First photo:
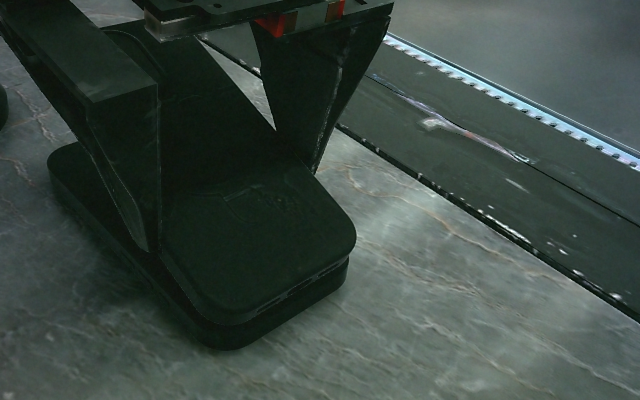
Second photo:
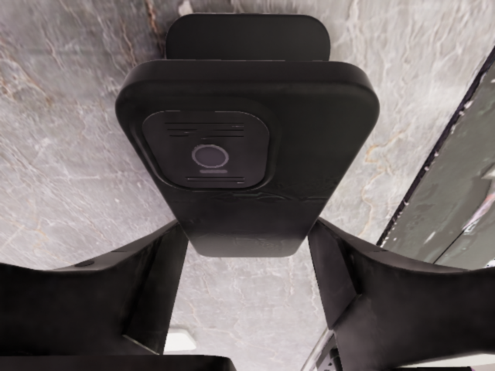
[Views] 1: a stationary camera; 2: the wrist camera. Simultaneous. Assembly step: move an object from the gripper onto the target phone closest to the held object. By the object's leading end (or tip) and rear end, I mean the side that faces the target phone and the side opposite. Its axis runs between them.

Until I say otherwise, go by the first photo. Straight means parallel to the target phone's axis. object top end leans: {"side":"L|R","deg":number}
{"side":"R","deg":10}
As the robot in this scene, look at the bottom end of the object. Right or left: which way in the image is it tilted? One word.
left
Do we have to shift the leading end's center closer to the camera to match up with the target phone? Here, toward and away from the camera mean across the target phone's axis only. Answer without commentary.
No
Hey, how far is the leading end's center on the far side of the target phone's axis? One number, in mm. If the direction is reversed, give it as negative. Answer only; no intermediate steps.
-3
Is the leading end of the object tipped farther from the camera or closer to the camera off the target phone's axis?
Farther
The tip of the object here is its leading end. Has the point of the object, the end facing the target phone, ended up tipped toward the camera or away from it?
Away from it
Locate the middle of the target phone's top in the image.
(188, 199)
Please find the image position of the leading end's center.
(190, 157)
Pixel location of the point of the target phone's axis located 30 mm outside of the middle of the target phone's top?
(186, 144)
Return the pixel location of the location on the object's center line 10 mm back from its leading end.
(194, 142)
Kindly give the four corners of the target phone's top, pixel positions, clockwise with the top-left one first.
(38, 151), (168, 111), (360, 254), (219, 338)
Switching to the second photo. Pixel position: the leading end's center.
(246, 197)
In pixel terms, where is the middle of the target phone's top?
(247, 167)
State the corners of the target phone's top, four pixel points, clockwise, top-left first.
(160, 17), (335, 19), (291, 244), (201, 243)
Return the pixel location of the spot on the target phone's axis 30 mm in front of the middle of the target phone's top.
(246, 200)
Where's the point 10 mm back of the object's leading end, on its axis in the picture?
(246, 214)
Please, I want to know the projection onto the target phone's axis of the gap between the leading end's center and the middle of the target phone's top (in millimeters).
25 mm
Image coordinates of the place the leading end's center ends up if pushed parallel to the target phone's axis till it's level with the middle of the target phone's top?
(246, 171)
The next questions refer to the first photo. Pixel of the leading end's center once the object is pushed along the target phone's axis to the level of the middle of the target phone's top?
(192, 203)
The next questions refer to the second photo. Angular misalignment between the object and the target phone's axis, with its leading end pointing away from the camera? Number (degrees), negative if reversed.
-19
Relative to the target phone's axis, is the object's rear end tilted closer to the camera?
No
